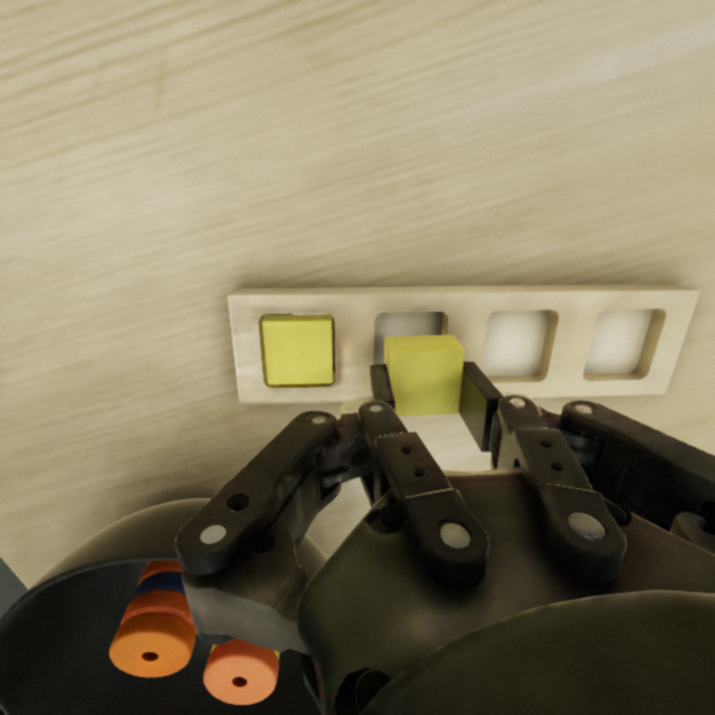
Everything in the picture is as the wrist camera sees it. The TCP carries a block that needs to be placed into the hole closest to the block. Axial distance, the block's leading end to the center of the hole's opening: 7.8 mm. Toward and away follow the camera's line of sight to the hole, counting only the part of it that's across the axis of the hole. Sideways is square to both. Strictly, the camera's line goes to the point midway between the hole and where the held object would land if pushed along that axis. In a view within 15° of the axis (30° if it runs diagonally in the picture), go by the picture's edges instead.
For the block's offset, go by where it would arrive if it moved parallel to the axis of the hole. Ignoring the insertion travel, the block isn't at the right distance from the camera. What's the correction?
Bring it closer to the camera.
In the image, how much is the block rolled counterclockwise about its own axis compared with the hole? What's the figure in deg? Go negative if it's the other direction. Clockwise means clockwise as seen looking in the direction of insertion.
1
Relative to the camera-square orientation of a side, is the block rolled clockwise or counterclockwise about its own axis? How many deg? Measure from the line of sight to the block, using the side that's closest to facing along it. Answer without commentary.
clockwise, 23 degrees
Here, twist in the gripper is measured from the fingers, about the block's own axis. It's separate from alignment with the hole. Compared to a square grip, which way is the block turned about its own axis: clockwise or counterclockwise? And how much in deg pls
0 degrees
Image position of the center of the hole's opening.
(409, 350)
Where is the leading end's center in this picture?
(417, 366)
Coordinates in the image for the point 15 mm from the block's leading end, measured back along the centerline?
(424, 381)
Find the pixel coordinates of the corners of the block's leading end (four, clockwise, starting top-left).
(383, 336), (453, 333), (448, 395), (383, 397)
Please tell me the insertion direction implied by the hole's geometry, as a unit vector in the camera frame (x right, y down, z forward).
[-0.06, -0.38, 0.92]
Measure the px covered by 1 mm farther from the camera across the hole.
2.0
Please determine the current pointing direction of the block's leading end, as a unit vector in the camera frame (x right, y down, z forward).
[-0.04, -0.40, 0.92]
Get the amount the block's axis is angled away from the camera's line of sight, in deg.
27 degrees
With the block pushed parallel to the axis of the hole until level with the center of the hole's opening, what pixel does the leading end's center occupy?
(414, 360)
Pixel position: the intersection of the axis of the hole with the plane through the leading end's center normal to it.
(413, 356)
